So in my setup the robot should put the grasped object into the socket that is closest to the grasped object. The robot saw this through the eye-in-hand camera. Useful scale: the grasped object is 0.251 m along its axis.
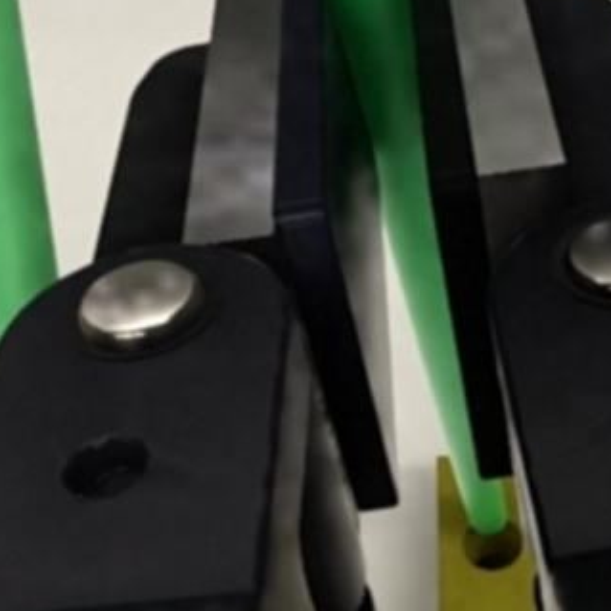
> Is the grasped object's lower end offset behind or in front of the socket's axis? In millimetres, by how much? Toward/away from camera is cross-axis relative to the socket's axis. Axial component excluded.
4.0 mm behind
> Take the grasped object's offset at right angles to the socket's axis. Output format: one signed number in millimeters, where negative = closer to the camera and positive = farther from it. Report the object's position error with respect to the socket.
4.0
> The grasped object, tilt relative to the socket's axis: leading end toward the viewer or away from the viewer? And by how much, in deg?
15.5° away
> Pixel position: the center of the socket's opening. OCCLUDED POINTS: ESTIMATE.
(492, 543)
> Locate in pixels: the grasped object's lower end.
(488, 516)
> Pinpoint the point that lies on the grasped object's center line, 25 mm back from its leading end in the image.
(483, 491)
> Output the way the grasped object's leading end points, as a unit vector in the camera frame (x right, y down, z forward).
[0.02, 0.26, 0.97]
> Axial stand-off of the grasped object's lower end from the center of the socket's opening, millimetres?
5.0 mm
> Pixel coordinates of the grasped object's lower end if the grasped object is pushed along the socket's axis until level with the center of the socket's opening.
(489, 526)
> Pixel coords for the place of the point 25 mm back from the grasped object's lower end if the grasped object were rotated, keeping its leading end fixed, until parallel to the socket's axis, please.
(480, 459)
